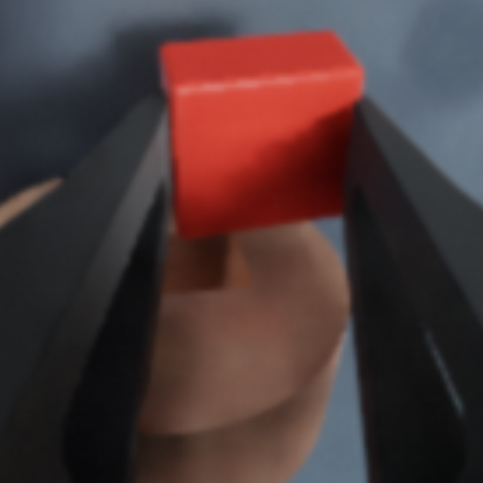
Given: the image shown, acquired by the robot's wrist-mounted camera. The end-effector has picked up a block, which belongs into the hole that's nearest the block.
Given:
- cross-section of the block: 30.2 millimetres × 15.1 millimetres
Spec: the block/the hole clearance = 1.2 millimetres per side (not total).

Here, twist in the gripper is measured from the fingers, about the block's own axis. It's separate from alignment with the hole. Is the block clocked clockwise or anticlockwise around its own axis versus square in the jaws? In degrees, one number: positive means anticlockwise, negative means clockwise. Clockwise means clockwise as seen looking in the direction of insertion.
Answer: +14

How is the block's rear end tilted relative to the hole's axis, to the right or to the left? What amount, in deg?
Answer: 6° left

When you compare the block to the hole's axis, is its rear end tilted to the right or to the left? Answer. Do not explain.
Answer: left

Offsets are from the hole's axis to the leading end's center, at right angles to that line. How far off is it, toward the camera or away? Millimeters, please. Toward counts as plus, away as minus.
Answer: -2.0 mm

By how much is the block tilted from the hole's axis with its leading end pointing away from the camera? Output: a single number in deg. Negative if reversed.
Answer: +7
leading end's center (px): (255, 202)
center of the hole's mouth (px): (158, 262)
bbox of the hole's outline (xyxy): [65, 229, 254, 304]
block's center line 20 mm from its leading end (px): (258, 109)
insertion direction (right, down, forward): [-0.14, 0.90, 0.41]
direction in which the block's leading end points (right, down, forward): [-0.03, 0.85, 0.53]
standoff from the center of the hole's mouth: 1.41 cm
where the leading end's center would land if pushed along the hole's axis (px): (246, 264)
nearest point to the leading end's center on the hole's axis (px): (163, 198)
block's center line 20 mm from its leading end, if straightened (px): (270, 103)
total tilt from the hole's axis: 9°
